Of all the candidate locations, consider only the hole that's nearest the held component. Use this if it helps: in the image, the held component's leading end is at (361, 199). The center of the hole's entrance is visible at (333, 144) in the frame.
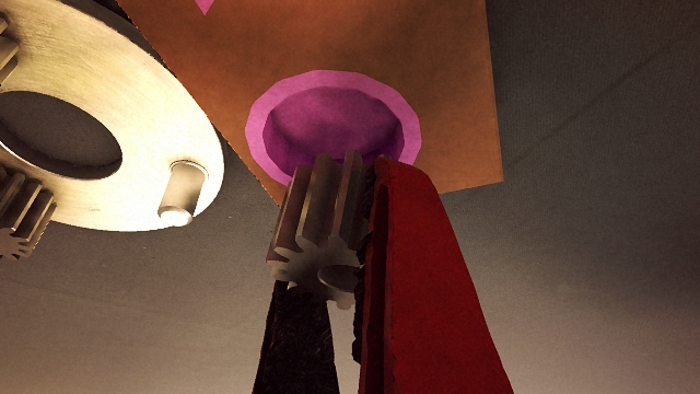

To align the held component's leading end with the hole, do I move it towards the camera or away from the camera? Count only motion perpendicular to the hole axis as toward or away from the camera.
Away

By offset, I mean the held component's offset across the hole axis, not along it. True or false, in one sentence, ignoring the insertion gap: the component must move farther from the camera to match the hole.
True, it must move farther from the camera.

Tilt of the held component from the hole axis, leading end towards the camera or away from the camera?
Towards

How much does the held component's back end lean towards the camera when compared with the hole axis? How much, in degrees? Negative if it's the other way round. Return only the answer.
-2

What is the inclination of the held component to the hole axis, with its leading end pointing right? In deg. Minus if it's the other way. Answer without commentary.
7

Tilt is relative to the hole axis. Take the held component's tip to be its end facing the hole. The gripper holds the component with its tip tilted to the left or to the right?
The tip is tilted to the right.

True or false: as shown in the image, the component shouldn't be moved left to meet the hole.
False

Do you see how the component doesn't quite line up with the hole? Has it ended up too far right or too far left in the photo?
It's ended up too far right.
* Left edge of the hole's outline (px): (262, 142)
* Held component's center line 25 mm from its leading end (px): (348, 278)
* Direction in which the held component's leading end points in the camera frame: [0.15, -0.80, 0.58]
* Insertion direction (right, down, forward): [0.02, -0.78, 0.62]
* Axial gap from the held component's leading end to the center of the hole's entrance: 24.4 mm
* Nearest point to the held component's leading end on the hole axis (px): (330, 203)
